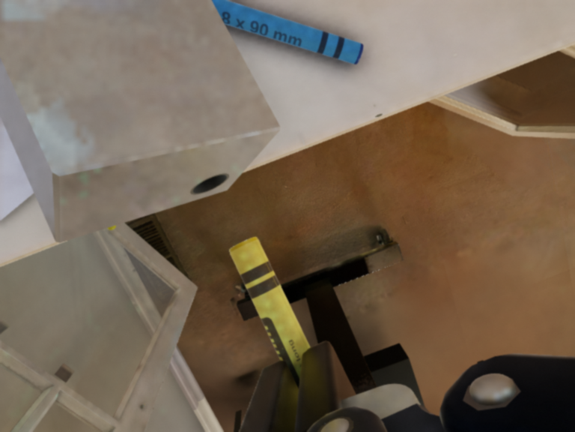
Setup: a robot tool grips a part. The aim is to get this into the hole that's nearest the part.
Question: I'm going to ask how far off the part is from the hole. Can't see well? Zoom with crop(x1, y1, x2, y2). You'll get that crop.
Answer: crop(120, 130, 350, 360)
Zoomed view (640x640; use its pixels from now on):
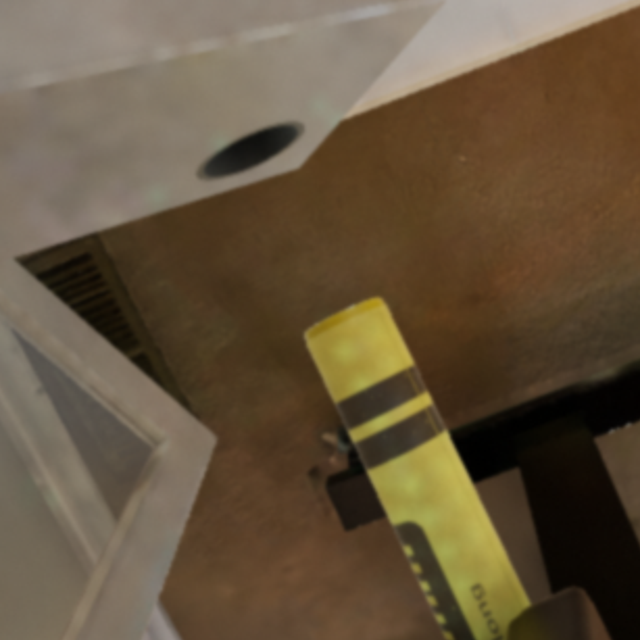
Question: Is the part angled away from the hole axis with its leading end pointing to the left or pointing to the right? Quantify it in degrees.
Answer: right, 1°
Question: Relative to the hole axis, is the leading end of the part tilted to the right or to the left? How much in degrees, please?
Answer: right, 1°
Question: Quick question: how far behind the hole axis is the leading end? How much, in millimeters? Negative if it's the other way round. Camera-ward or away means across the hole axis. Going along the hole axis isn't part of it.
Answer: 4.0
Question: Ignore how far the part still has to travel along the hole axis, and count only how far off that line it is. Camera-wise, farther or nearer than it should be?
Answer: Farther
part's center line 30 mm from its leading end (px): (484, 613)
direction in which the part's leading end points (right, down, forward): [-0.44, -0.89, 0.10]
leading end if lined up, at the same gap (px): (333, 313)
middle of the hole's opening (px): (251, 151)
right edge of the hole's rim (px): (297, 129)
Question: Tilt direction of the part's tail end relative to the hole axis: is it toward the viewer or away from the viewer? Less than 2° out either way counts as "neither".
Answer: neither
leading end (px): (341, 314)
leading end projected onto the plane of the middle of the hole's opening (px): (263, 159)
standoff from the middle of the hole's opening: 16.6 mm
